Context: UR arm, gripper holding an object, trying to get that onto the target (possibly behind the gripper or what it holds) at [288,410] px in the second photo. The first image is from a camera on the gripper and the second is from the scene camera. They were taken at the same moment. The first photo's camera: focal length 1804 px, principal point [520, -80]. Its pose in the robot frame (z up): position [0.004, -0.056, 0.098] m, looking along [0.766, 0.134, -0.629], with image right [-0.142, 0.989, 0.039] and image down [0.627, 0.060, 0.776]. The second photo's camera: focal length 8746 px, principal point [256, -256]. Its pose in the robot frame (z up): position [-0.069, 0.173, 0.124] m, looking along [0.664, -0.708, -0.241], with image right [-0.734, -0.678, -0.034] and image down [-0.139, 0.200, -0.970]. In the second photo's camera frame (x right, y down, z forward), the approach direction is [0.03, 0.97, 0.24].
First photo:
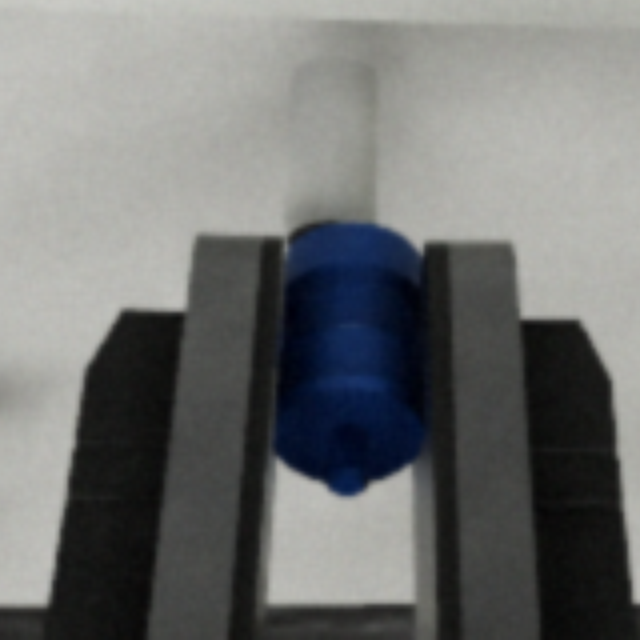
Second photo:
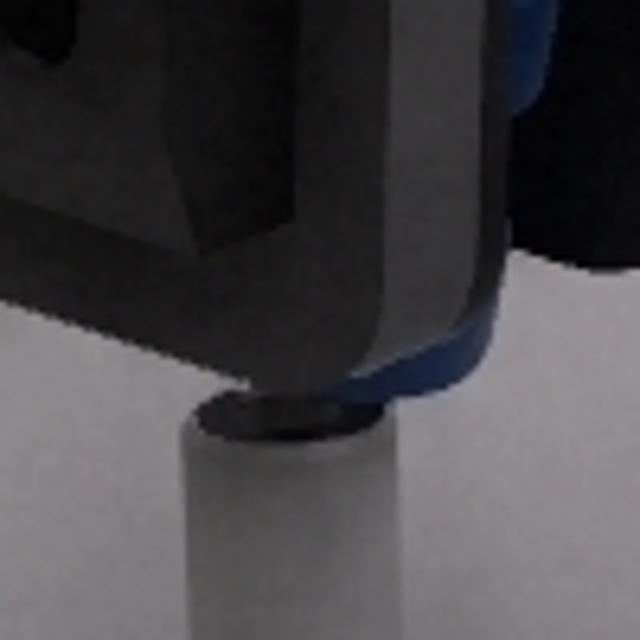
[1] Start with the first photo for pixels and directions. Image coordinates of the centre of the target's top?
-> [328, 243]
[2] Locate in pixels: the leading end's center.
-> [352, 274]
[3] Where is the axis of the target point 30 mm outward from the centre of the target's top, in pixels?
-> [317, 604]
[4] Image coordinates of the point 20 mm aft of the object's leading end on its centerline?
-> [347, 479]
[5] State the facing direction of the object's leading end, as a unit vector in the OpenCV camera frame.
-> [-0.06, -0.59, 0.81]
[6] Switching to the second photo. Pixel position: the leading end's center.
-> [320, 320]
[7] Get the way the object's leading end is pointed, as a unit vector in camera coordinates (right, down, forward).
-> [-0.17, 0.90, 0.39]
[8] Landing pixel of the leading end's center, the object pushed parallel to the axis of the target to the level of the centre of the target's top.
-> [324, 441]
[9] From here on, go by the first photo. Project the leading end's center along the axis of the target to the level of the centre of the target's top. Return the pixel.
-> [353, 224]
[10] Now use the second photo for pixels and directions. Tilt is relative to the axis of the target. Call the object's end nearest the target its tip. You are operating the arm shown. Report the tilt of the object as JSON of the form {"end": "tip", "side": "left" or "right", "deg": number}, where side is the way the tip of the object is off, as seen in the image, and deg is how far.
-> {"end": "tip", "side": "left", "deg": 11}
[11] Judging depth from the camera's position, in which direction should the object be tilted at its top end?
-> Away from the camera's position
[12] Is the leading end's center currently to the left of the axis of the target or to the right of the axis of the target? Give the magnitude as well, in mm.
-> right, 1.3 mm
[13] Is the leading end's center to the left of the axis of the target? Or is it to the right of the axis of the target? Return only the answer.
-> right
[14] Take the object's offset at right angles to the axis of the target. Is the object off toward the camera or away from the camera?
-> toward the camera
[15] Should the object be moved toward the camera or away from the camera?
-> away from the camera
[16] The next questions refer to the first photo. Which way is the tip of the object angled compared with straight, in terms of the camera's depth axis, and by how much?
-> Away from the camera, 15°
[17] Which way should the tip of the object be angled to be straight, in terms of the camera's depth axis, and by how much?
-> Toward the camera, 15°
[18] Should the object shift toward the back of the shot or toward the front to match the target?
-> Toward the back
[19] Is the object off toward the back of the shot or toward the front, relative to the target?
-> Toward the front
